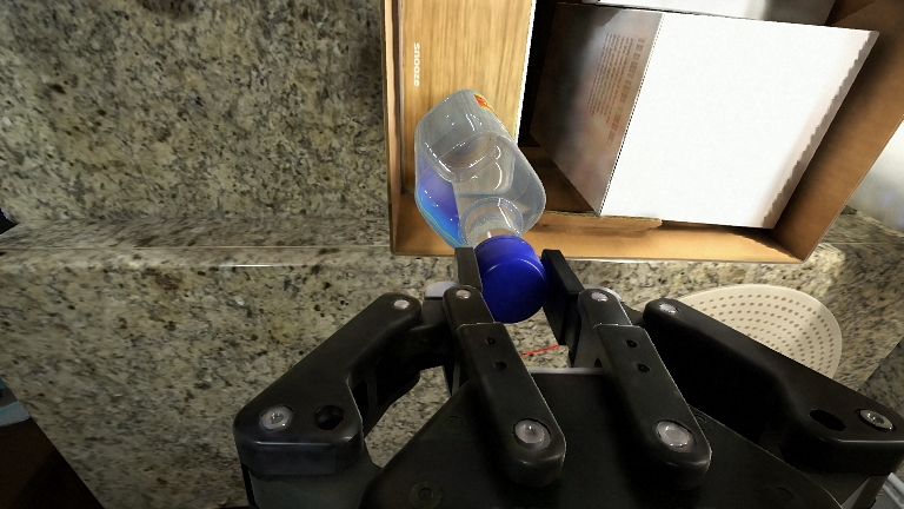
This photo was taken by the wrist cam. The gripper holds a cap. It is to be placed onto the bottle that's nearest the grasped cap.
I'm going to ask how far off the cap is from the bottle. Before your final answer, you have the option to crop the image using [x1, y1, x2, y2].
[440, 200, 570, 330]
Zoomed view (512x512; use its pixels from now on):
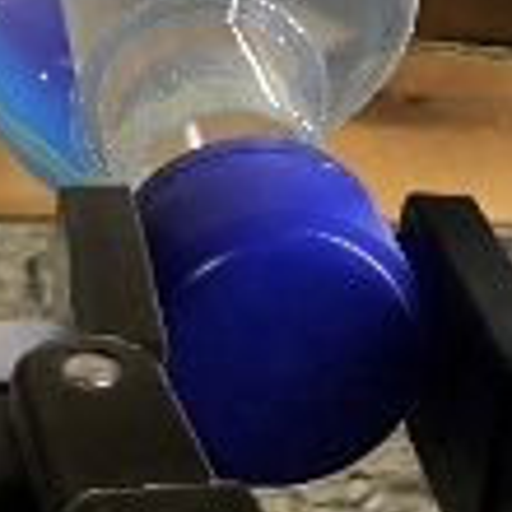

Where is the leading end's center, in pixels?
(245, 267)

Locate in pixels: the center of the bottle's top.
(226, 196)

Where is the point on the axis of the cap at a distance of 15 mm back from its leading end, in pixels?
(268, 333)

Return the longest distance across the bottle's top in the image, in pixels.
222

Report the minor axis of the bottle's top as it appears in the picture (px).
182

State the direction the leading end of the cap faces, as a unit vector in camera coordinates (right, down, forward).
[-0.04, -0.40, 0.91]

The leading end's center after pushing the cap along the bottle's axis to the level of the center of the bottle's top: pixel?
(223, 197)

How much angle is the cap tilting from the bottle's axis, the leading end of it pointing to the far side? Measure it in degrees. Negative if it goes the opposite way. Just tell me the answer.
9
